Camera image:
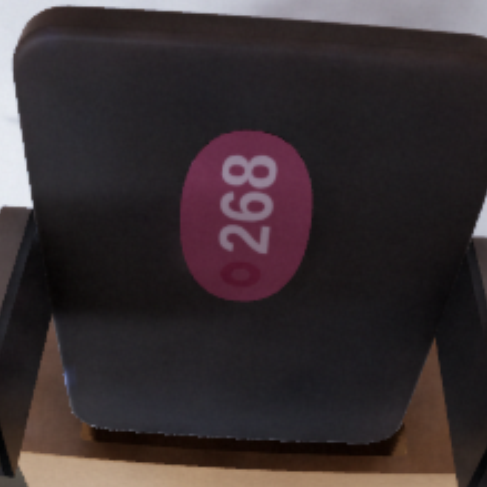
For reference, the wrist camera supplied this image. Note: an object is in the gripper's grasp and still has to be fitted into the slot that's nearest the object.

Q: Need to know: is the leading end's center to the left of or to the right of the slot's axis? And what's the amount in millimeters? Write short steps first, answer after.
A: Leading end at (235, 426), slot at (244, 433)
Gap along the axis ≈ 2.0 mm
Pushed straight in, it lands at (235, 431)
Its miss has a component of 9.4 px left
Scale that way ≈ 4.86 px/mm
Offset = 9.4 / 4.86 = 1.9 mm
So: Left, 1.9 mm
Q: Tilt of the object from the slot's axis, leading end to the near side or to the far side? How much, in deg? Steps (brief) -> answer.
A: Leading end at (235, 426)
50 mm back along its center line: (248, 275)
If it were straight, that would be at (245, 286)
The difference has a component of 11.5 px to the far side
At about 5.09 px/mm, that's 11.5 / 5.09 = 2.3 mm
Its back end leans asin(2.3 / 50) = 3° that way, so its leading end points to the near side
So: Near side, 3°
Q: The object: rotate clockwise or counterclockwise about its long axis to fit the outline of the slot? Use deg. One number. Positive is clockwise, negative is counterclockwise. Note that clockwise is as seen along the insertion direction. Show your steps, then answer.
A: Across its leading end, its midline runs from (90, 416) to (380, 431)
Matched to the slot, that would run from (90, 415) to (380, 432)
So it's rolled about 0°
So: 0
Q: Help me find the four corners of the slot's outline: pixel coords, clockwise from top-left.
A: (85, 404), (404, 421), (407, 456), (79, 440)
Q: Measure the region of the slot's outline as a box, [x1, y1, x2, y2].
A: [79, 404, 407, 456]
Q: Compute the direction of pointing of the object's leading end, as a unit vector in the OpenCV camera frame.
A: [-0.08, 0.74, 0.67]
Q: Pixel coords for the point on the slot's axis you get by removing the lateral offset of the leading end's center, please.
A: (245, 429)
